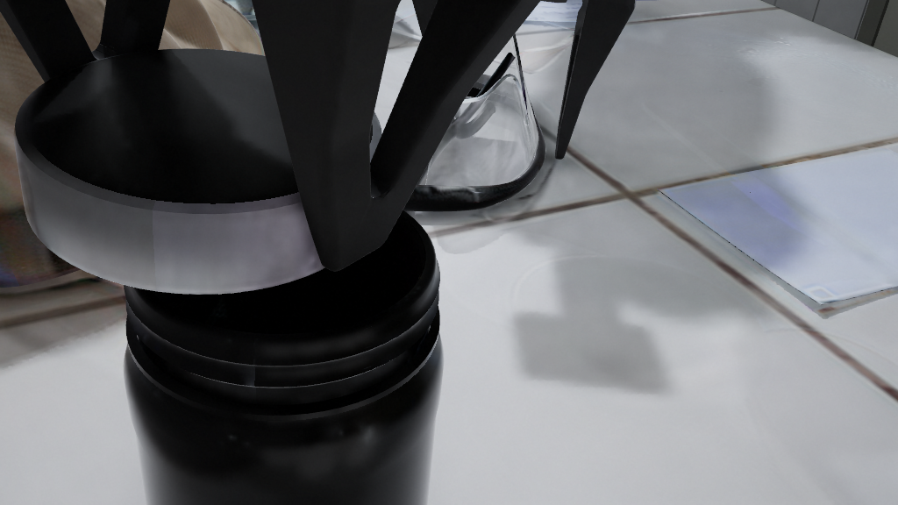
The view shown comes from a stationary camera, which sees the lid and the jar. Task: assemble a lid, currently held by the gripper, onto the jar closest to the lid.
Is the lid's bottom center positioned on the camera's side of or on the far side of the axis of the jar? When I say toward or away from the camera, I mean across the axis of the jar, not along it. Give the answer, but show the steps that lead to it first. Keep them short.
Bottom at [208, 192], jar at [286, 248]
Gap along the axis ≈ 6.6 mm
Pushed straight on, it lands at [211, 222]
Its miss has a component of 29.9 px away from the camera
Scale that way ≈ 2.69 px/mm
Offset = 29.9 / 2.69 = 11.1 mm
So: far side
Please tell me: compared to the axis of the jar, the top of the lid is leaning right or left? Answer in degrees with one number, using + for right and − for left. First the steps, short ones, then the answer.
Bottom at [208, 192]
10 mm back along its center line: [208, 147]
If it were straight, that would be at [205, 146]
The difference has a component of 2.7 px right
At about 5.5 px/mm, that's 2.7 / 5.5 = 0.5 mm
Its top leans asin(0.5 / 10) = 3° that way, so its bottom points left
So: 3
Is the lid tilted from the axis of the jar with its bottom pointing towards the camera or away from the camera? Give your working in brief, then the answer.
Bottom at [208, 192]
10 mm back along its center line: [208, 147]
If it were straight, that would be at [205, 146]
The difference has a component of 1.3 px towards the camera
At about 2.35 px/mm, that's 1.3 / 2.35 = 0.6 mm
Its top leans asin(0.6 / 10) = 3° that way, so its bottom points away from the camera
So: away
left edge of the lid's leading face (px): [26, 191]
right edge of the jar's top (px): [434, 242]
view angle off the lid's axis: 58°
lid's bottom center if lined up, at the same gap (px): [285, 219]
